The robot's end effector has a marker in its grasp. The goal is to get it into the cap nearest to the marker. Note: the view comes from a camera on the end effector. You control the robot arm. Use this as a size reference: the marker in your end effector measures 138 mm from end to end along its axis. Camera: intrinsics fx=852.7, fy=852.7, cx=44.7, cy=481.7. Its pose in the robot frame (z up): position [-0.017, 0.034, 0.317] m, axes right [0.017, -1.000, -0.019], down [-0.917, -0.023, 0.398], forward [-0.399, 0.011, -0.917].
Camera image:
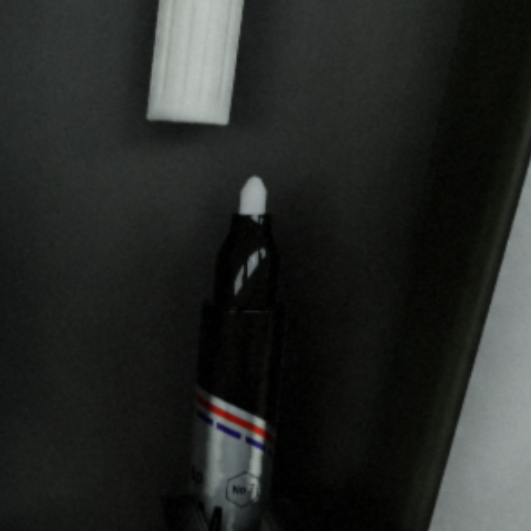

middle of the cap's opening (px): (186, 122)
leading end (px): (255, 175)
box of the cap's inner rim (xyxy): [152, 120, 221, 124]
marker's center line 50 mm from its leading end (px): (231, 457)
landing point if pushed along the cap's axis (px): (262, 127)
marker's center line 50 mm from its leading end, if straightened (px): (213, 453)

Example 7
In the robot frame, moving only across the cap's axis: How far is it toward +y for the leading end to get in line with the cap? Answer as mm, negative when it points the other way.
12

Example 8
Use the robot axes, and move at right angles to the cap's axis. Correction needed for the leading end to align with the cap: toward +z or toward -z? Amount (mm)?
Unclear from this view: probably between 11 mm -z and 1 mm -z. I'd look again from closer, or from another side.

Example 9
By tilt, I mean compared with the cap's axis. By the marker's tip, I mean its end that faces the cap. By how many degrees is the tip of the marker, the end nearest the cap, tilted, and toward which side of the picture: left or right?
4° to the left

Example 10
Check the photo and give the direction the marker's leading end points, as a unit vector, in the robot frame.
[1.00, 0.02, -0.04]

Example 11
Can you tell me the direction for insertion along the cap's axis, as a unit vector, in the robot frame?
[1.00, -0.04, 0.00]

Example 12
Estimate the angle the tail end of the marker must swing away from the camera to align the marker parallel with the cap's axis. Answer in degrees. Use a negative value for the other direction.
2
